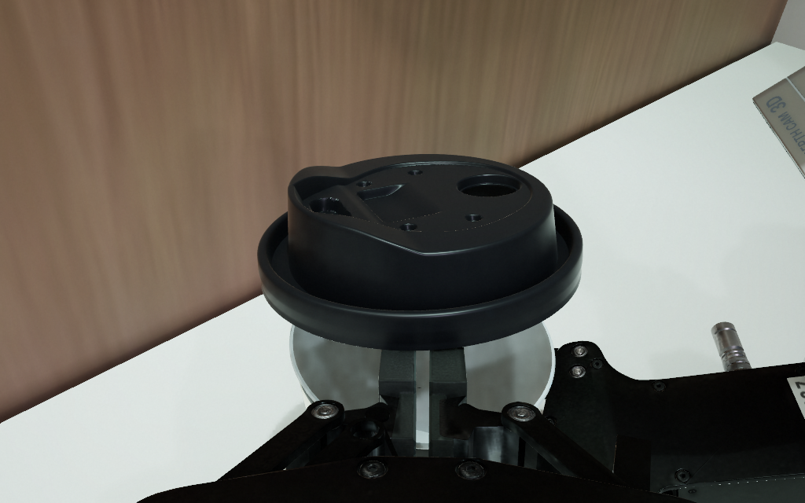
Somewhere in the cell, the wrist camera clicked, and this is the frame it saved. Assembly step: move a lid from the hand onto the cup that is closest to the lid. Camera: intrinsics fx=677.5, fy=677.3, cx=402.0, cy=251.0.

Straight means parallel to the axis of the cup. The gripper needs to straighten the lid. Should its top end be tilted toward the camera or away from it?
toward

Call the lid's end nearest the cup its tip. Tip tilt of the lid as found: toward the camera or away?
As found, the tip is tilted 10° toward the camera.

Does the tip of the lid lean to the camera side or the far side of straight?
It leans to the camera side, by 10°.

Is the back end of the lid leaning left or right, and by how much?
Left, 7°

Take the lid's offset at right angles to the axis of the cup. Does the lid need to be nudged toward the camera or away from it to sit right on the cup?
Away from it

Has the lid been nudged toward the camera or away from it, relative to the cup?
Toward it

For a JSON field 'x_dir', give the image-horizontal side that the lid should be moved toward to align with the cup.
right

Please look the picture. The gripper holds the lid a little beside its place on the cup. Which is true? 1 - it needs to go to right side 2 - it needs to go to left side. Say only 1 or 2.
1
